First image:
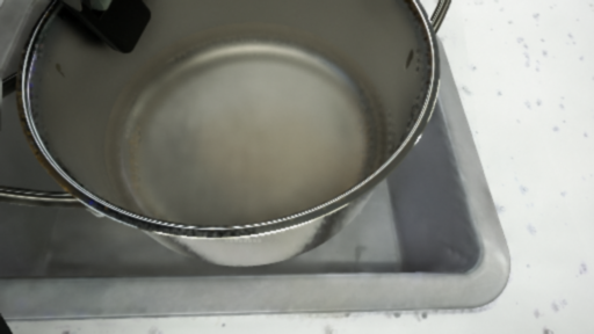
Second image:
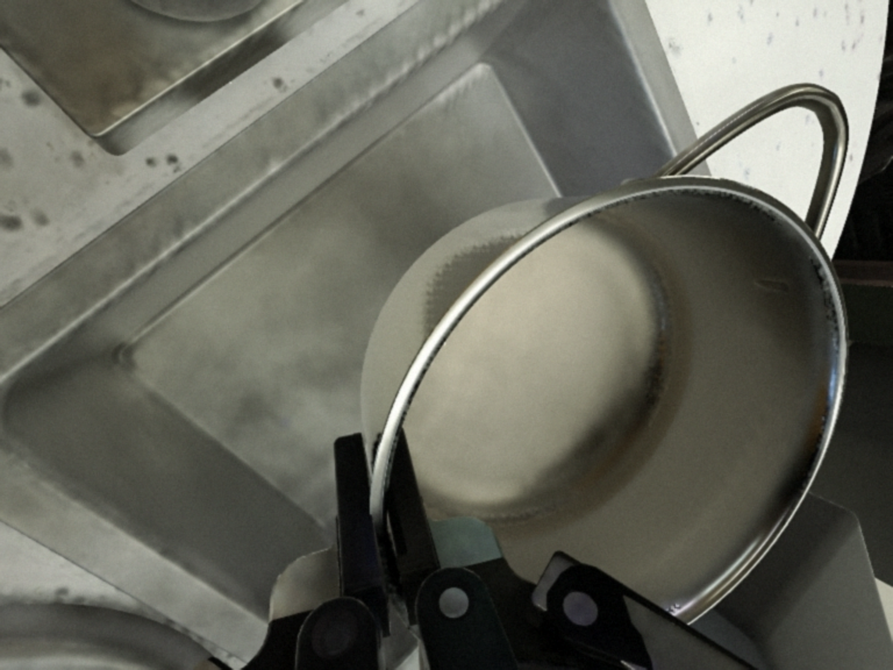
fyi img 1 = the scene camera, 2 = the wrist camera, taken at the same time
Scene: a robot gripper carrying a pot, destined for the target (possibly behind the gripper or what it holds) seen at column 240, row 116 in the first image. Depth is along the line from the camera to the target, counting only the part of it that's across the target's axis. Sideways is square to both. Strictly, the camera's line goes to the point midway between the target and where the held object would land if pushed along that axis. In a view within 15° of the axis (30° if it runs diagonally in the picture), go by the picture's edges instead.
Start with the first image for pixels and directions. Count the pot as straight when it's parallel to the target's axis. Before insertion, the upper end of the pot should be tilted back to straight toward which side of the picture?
Right
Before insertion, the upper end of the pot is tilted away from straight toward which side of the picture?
Left
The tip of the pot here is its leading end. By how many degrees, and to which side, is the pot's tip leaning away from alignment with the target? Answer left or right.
8 degrees, right
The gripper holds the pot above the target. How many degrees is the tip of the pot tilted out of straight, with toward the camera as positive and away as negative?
-2°
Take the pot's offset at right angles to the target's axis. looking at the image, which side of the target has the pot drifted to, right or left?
right
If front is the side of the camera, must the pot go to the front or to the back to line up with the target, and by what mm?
To the back, 19.1 mm.
